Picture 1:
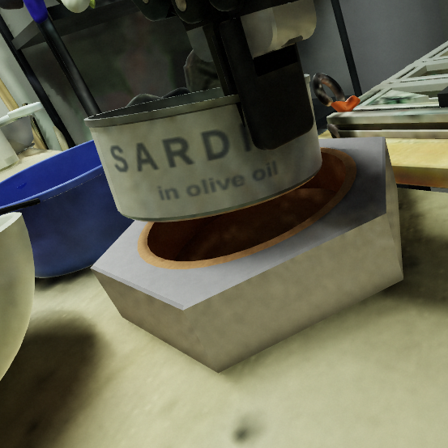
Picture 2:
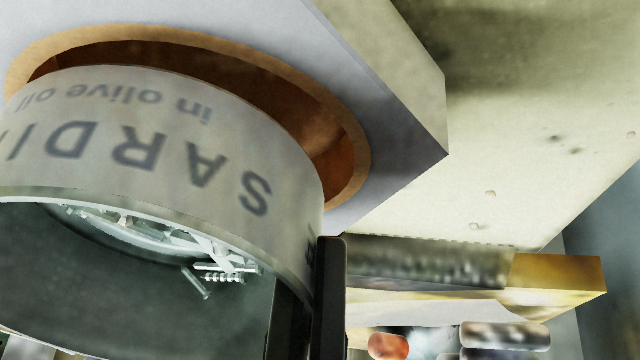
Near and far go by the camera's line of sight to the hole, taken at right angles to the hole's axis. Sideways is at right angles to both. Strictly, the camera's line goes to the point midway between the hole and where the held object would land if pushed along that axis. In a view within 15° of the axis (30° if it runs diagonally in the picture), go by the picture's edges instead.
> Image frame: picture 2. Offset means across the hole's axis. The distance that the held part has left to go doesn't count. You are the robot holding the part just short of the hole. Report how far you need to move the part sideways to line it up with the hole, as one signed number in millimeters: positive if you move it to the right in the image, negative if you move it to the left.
+4.8 mm
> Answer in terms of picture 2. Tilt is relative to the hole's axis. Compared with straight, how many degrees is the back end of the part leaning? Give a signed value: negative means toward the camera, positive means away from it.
-10°
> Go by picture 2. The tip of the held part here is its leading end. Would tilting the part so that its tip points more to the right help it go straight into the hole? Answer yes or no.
no
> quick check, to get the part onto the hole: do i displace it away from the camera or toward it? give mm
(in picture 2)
toward the camera, 5.5 mm
